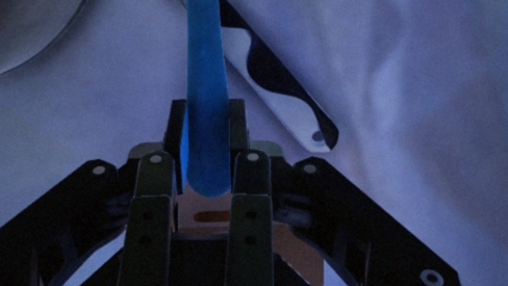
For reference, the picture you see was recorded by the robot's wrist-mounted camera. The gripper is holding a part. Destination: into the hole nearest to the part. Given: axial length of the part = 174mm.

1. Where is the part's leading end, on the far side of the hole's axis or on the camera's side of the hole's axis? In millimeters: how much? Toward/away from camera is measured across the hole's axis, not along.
1 mm to the far side
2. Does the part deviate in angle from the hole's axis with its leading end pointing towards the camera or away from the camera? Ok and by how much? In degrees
2 degrees towards
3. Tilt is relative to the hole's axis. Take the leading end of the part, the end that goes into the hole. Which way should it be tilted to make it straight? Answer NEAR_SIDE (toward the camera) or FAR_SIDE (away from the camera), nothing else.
FAR_SIDE
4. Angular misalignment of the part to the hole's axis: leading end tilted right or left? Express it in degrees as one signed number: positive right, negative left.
-1
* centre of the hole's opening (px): x=219, y=216
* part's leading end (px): x=211, y=197
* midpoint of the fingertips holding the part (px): x=209, y=117
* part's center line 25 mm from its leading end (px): x=209, y=145
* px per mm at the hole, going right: 2.2
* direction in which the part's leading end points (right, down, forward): [0.04, 0.97, 0.24]
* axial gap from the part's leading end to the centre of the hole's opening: 9 mm
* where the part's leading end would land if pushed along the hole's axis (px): x=212, y=215
